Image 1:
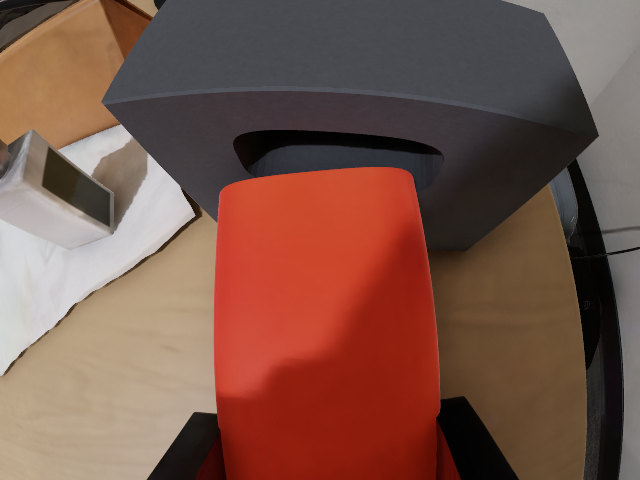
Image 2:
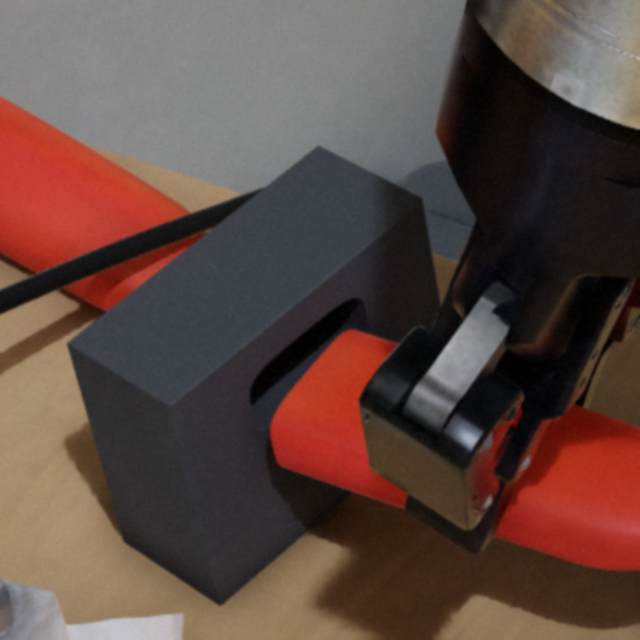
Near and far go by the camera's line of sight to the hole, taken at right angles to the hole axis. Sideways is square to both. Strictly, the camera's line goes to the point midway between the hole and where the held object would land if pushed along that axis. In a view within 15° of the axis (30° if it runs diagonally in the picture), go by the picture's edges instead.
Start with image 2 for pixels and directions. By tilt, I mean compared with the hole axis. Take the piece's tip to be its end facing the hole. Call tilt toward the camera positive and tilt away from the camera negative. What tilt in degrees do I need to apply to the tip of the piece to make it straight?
-3°
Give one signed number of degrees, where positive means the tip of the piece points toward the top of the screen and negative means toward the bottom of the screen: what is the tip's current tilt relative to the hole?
-10
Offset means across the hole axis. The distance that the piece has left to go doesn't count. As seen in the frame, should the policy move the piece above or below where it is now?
Above
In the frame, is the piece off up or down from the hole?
down
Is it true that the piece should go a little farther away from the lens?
No
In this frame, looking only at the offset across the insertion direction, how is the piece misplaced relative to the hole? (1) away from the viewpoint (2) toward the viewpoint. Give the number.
1
